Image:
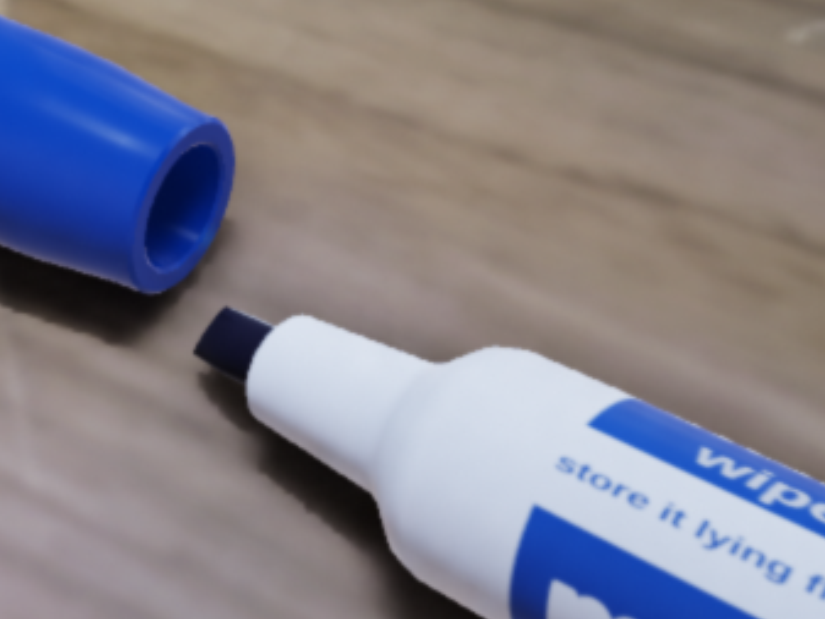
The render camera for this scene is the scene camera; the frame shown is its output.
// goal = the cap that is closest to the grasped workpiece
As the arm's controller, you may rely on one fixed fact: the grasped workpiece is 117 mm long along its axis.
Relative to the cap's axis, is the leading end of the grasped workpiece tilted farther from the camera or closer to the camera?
farther
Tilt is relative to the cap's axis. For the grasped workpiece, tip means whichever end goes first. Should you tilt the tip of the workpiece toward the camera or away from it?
toward
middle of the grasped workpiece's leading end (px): (196, 335)
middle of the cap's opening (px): (185, 207)
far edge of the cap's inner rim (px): (210, 220)
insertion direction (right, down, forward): [-0.83, -0.34, 0.44]
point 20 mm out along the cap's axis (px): (401, 299)
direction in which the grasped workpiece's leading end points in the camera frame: [-0.74, -0.32, 0.60]
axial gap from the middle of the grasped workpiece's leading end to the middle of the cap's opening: 5.3 mm
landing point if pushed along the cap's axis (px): (142, 310)
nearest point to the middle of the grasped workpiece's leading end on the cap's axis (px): (240, 230)
